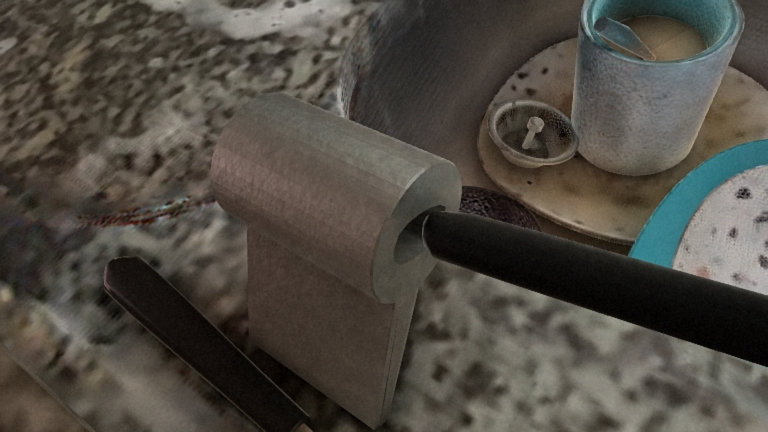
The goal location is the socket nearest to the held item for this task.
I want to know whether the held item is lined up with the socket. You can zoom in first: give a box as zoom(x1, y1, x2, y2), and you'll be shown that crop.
zoom(290, 32, 690, 432)
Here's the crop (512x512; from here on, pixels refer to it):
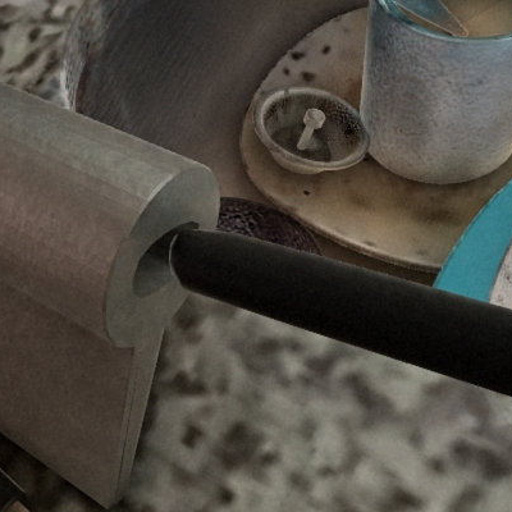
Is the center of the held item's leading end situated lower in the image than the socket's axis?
No
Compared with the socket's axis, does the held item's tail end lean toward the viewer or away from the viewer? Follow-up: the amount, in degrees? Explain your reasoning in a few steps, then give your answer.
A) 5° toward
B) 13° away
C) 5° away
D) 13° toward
If it were straight, the held item would be seen about 67° from end-on
It's seen about 54° from end-on
Its tail end leans 67 - 54 = 13° toward the viewer, so its leading end points away from the viewer
Final answer: D
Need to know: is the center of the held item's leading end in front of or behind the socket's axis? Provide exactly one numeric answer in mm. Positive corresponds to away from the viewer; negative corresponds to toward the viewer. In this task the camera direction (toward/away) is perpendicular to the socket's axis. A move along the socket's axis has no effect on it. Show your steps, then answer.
Leading end at [183, 251], socket at [167, 259]
Gap along the axis ≈ 5.0 mm
Pushed straight in, it lands at [159, 240]
Its miss has a component of 15.0 px toward the viewer
Scale that way ≈ 2.33 px/mm
Offset = 15.0 / 2.33 = 6.4 mm
Final answer: -6.4
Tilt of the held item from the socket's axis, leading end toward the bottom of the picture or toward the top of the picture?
Down
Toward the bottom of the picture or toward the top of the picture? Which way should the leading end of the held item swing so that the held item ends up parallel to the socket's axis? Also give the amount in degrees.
Up, 7°
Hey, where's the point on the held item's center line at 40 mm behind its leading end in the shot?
[410, 320]
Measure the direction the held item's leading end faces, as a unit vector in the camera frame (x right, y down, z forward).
[-0.72, -0.22, 0.66]
